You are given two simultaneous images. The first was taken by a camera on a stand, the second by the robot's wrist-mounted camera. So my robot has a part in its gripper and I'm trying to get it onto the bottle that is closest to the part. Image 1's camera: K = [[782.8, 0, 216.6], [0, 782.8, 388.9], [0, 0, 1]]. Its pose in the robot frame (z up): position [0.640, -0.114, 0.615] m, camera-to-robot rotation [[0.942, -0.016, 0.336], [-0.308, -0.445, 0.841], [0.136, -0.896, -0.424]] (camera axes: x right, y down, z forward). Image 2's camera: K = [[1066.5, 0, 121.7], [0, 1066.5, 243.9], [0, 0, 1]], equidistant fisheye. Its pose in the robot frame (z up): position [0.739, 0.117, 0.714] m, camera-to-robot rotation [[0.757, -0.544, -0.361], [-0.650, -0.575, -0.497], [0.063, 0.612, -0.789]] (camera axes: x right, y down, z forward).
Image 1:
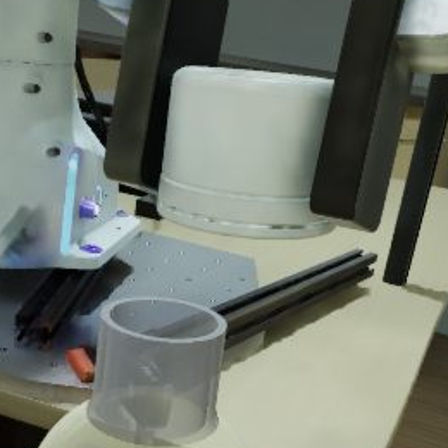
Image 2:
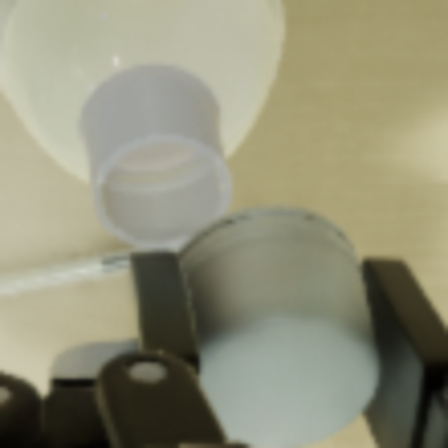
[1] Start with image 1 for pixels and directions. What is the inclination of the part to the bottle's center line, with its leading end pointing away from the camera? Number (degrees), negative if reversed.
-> 0
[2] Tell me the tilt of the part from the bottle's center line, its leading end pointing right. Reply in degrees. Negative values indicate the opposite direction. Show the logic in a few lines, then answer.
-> Leading end at x=246, y=218
20 mm back along its center line: x=259, y=98
If it were straight, that would be at x=264, y=99
The difference has a component of 5.7 px left
At about 6.02 px/mm, that's 5.7 / 6.02 = 0.9 mm
Its back end leans asin(0.9 / 20) = 3° that way, so its leading end points right
So: +3
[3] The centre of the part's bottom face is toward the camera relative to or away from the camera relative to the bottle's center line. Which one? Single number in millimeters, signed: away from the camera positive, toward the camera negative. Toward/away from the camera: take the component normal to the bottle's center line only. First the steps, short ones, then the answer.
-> Image 1: leading end at x=246, y=218, bottle at x=164, y=317
Image 2: leading end at x=262, y=280, bottle at x=163, y=194
Let g be the gap along the axis, d the offset away from image 1's camera, and s the offset to the right in image 1
s ≈ 12.6 mm
In image 1 it looks 19.0 mm out along the axis: 0.94 g + 0.35 d - 0.02 s = 19.0
In image 2 it looks 16.2 mm out along the axis: 0.58 g - 0.79 d - 0.17 s = 16.2
Solving: g = 22.9 mm, d = -6.4 mm
So: -6.4
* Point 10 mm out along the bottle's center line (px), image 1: x=170, y=268
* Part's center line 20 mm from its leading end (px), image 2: x=278, y=368
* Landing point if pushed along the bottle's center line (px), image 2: x=241, y=198
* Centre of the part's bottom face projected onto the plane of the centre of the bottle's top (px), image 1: x=228, y=338
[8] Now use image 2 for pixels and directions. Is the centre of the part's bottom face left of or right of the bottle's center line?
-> Right
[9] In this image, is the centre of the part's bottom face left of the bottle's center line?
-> No
